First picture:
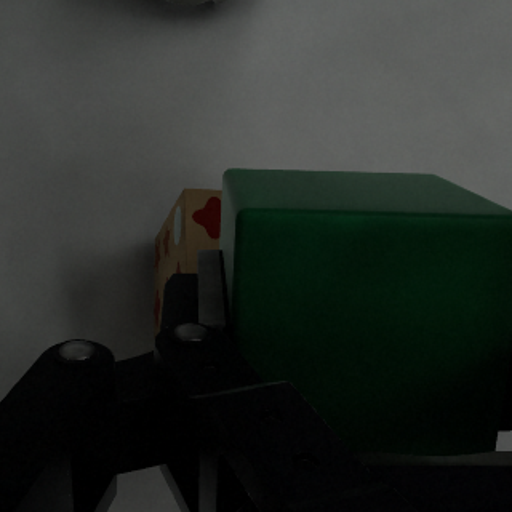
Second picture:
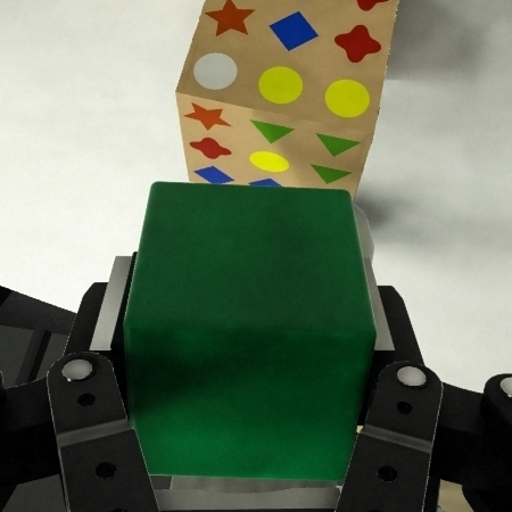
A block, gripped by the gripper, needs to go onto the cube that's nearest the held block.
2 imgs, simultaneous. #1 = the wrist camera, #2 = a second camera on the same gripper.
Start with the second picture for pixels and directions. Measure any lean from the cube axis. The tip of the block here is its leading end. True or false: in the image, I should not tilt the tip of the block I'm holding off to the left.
True
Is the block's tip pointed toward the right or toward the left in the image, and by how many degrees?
Toward the left, 9°
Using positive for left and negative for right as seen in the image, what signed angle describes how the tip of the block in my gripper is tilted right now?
9°
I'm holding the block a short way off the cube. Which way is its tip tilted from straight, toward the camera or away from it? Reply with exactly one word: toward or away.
away
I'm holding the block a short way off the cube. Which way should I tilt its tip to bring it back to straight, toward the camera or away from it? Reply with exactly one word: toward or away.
toward
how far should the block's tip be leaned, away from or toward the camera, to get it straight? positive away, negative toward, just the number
-31°
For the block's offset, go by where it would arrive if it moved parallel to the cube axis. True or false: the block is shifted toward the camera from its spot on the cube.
True
